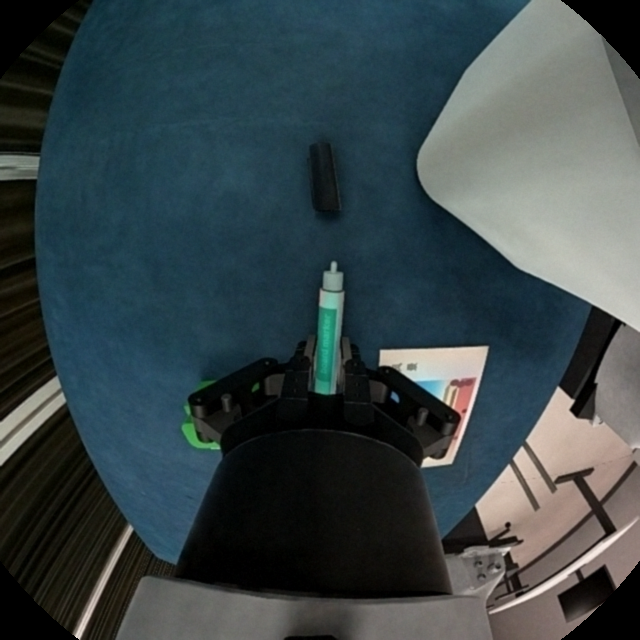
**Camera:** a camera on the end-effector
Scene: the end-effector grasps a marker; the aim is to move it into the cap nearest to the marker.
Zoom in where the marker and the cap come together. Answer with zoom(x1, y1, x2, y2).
zoom(290, 180, 430, 320)
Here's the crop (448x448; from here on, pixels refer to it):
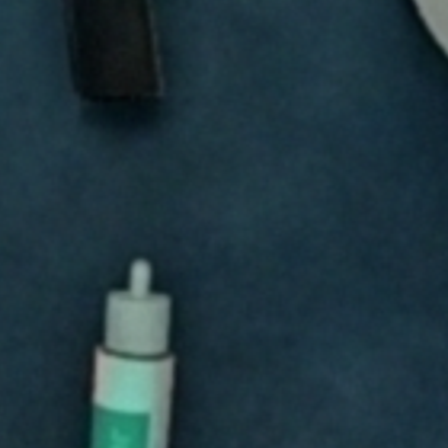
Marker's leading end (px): (141, 260)
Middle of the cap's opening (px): (121, 98)
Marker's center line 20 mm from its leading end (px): (135, 355)
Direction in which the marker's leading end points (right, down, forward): [0.05, -0.94, -0.33]
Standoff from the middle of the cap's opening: 33.1 mm
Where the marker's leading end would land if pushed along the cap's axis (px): (123, 98)
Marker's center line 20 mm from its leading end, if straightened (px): (151, 354)
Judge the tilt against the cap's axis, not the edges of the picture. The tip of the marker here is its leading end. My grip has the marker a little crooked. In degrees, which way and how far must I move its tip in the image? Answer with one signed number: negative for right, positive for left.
10°
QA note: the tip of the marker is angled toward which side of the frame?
Right
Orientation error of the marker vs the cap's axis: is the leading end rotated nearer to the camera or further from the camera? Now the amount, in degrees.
Further, 2°
